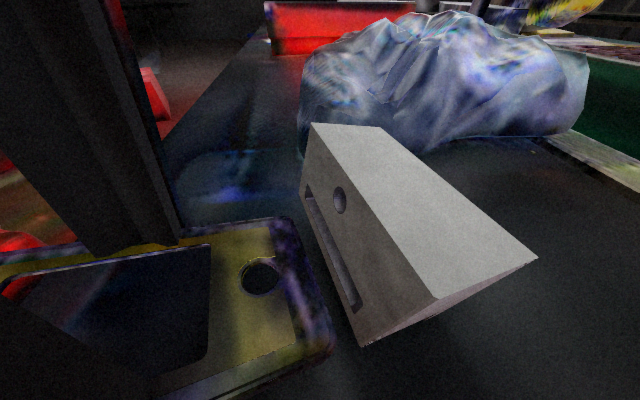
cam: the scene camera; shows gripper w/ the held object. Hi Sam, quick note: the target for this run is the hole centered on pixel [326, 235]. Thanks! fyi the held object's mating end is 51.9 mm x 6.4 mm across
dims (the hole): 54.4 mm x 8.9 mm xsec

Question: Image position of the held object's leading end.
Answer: x=309, y=268
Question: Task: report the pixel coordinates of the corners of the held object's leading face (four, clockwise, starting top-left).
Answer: x=292, y=215, x=341, y=342, x=336, y=350, x=290, y=225
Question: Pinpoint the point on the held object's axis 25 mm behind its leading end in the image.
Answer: x=233, y=287
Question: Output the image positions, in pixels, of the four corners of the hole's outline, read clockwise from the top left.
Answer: x=308, y=186, x=360, y=297, x=351, y=307, x=305, y=199
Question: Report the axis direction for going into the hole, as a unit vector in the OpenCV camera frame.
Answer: [0.92, -0.09, 0.38]
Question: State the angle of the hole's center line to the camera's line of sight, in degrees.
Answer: 67 degrees
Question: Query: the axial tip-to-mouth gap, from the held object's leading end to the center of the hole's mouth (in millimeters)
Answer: 11.0 mm
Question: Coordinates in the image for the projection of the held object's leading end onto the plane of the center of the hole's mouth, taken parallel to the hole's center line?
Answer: x=336, y=261
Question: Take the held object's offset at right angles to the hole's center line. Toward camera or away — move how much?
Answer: 5.0 mm away from the camera.
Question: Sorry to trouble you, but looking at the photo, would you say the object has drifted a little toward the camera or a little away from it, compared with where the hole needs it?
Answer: toward
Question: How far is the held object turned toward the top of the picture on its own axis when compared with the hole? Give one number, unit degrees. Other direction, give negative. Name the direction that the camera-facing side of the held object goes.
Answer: 5
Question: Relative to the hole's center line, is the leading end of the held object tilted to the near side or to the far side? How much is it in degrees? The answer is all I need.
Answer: 0 degrees
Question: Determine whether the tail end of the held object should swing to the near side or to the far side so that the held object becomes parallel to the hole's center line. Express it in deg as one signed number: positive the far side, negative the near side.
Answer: 0
